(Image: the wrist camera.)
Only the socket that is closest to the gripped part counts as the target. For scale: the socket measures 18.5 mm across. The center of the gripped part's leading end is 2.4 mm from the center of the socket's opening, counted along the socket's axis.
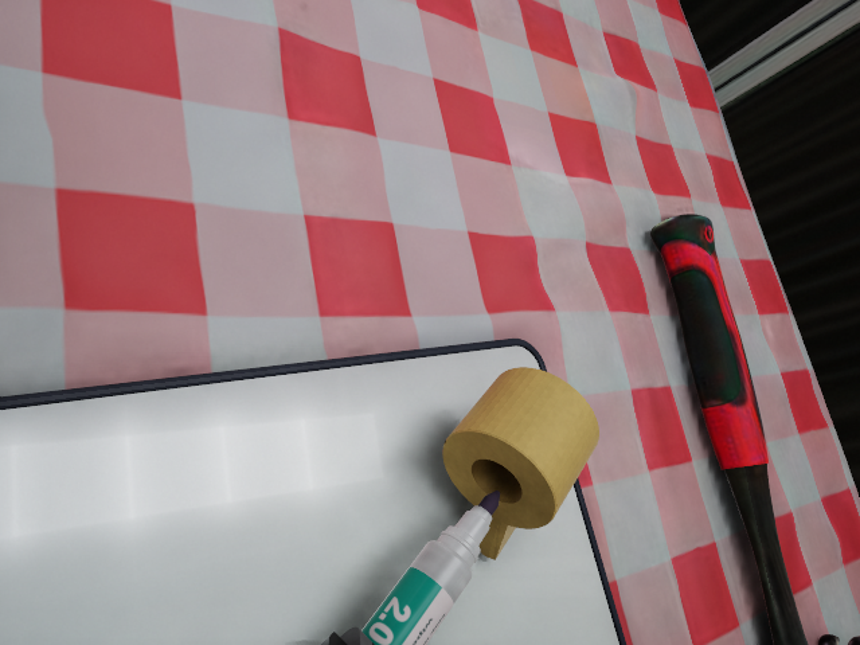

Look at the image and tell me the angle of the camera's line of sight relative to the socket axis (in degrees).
57°

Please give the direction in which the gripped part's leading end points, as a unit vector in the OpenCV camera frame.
[0.59, -0.62, 0.51]

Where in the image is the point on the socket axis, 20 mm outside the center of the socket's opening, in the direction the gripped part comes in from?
(463, 527)

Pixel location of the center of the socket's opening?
(496, 481)

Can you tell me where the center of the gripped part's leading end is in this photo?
(498, 491)

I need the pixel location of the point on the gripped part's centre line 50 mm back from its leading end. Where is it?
(400, 628)

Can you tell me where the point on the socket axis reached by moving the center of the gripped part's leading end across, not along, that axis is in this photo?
(492, 486)

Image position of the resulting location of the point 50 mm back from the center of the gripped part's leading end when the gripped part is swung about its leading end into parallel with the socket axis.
(407, 623)

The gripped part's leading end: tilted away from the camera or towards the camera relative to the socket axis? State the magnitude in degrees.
Towards, 9°

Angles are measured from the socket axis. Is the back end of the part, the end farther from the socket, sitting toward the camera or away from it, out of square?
Away from it

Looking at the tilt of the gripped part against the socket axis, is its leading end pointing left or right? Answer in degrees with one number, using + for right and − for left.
1

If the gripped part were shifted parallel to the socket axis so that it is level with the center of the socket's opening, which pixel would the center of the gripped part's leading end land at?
(502, 486)

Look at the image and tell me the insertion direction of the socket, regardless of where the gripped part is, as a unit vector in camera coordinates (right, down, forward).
[0.55, -0.53, 0.64]
